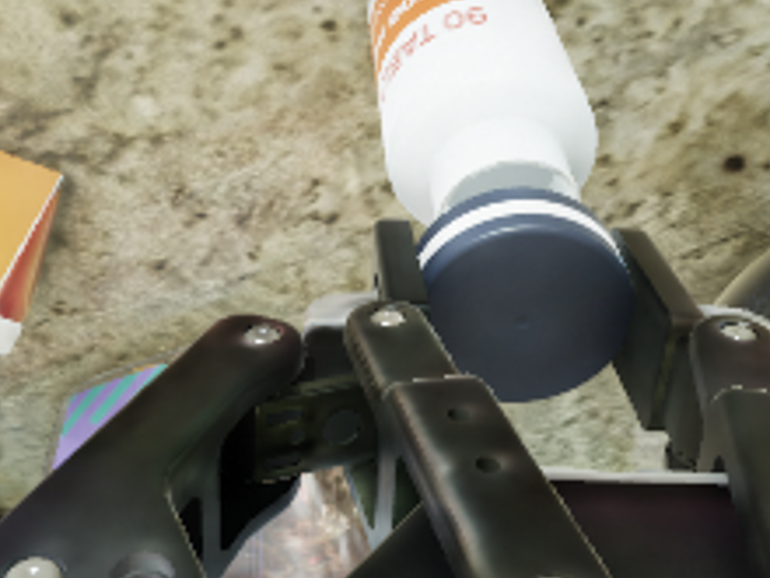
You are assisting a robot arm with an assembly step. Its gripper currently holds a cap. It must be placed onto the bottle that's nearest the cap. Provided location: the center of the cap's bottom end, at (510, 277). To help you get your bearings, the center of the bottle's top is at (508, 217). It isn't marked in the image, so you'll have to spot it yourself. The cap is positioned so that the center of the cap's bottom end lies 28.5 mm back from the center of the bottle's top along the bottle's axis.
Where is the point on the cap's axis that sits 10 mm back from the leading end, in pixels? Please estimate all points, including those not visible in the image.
(518, 308)
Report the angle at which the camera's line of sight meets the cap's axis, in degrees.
35.5°
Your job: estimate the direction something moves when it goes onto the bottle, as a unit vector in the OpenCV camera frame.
[-0.03, -0.67, 0.74]
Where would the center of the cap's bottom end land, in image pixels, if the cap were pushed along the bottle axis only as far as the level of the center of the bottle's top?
(487, 185)
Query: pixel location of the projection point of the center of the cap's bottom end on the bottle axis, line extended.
(533, 309)
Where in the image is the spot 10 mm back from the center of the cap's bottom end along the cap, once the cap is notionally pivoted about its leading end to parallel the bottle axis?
(520, 314)
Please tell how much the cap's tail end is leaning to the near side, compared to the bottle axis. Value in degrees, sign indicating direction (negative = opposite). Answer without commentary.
9.7
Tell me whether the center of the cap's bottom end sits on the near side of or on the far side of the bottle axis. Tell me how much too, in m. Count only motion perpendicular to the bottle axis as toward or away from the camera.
near side, 0.0103 m
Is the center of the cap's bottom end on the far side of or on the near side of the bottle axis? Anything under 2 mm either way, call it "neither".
near side
